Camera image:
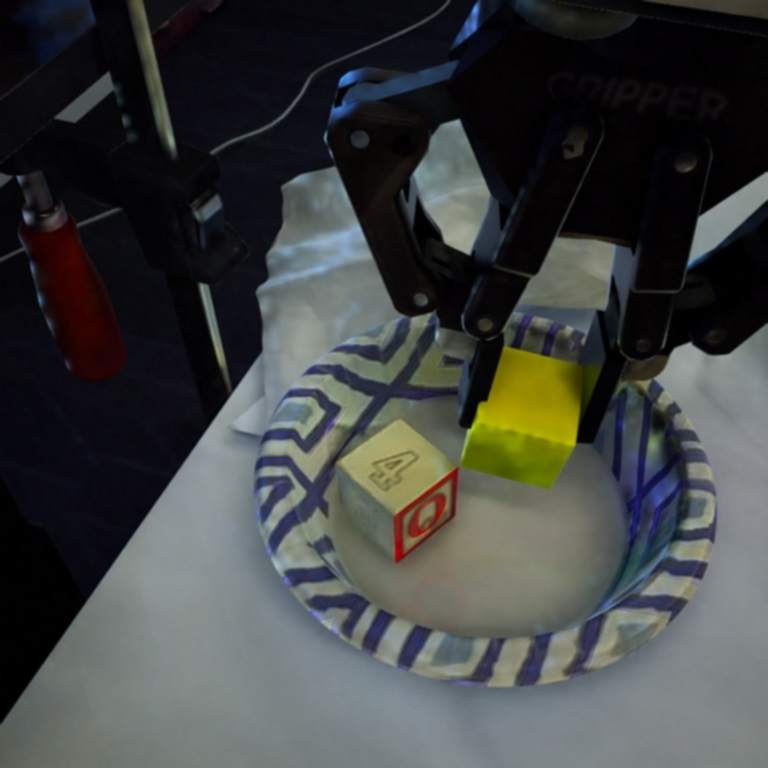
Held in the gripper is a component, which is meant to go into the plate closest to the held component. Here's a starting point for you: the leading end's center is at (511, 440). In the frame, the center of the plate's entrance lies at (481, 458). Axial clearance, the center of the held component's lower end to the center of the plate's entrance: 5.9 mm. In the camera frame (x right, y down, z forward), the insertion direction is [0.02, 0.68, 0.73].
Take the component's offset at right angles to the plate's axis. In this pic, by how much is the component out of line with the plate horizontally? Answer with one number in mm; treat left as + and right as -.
-9.2 mm
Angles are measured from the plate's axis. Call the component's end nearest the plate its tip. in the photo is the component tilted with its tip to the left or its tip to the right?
left
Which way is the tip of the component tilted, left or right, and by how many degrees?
Left, 8 degrees
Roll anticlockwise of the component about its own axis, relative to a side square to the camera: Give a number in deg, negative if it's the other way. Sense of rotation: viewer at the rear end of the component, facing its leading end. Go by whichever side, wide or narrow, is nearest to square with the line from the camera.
11
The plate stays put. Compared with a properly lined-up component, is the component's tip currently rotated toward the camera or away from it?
The tip is rotated 8° away from the camera.
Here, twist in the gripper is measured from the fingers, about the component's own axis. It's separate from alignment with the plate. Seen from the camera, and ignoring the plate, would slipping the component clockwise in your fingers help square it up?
No
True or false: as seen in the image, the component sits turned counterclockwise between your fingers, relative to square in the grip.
False
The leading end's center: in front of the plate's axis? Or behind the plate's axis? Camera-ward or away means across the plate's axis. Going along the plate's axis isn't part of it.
behind
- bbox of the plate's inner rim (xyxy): [291, 327, 676, 637]
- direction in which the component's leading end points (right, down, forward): [-0.09, 0.55, 0.83]
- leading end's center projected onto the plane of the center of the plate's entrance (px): (510, 451)
